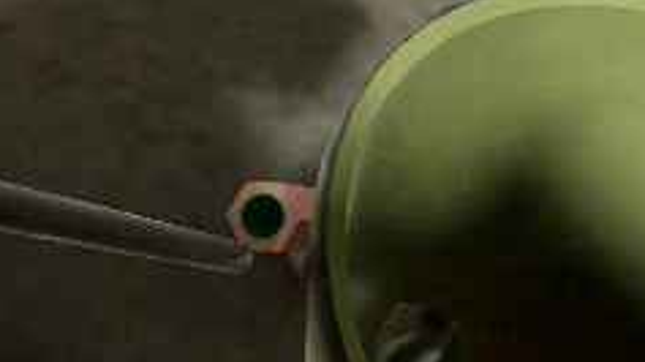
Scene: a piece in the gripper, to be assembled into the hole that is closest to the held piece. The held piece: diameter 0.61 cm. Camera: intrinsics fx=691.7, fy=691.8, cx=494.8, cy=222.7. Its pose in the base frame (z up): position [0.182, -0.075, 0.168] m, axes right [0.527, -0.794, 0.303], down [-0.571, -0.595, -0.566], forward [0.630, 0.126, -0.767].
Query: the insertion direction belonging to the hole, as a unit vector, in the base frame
[0.68, 0.00, -0.73]
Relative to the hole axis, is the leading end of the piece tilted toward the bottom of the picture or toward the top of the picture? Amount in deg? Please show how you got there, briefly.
Leading end at (242, 258)
50 mm back along its center line: (13, 208)
If it were straight, that would be at (48, 269)
The difference has a component of 60.6 px toward the top of the picture
At about 7.64 px/mm, that's 60.6 / 7.64 = 7.9 mm
Its rear end leans asin(7.9 / 50) = 9° that way, so its leading end points toward the bottom of the picture
=> Down, 9°
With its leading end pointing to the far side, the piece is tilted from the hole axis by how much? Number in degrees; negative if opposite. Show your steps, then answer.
Leading end at (242, 258)
50 mm back along its center line: (13, 208)
If it were straight, that would be at (48, 269)
The difference has a component of 42.5 px to the far side
At about 6.84 px/mm, that's 42.5 / 6.84 = 6.2 mm
Its rear end leans asin(6.2 / 50) = 7° that way, so its leading end points to the near side
=> -7
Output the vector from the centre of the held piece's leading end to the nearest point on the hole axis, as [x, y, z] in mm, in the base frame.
[6.5, 2.4, 6.1]
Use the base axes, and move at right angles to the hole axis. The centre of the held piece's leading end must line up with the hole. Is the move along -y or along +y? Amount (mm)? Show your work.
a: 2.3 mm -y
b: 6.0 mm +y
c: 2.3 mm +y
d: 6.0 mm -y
Move toward the bottom of the picture ≈ -8.5 mm, along [-0.59, -0.59, -0.55]
Move to the far side ≈ -3.4 mm, along [-0.43, 0.80, -0.41]
y: -8.5 × -0.59 + -3.4 × 0.8 = 2.3 mm
=> c
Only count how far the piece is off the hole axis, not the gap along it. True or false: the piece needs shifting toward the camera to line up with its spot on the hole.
True
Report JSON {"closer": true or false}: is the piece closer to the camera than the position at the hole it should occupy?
{"closer": false}
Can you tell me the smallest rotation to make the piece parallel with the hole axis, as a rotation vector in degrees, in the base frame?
[8, -3, 8]
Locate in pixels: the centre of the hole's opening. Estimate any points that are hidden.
(262, 216)
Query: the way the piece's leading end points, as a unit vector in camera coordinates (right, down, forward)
[0.26, 0.18, 0.95]
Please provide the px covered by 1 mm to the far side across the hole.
4.6
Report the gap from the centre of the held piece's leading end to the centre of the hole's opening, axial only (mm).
1.9 mm
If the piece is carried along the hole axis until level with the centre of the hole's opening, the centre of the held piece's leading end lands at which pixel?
(246, 258)
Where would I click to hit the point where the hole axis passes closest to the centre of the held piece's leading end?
(258, 216)
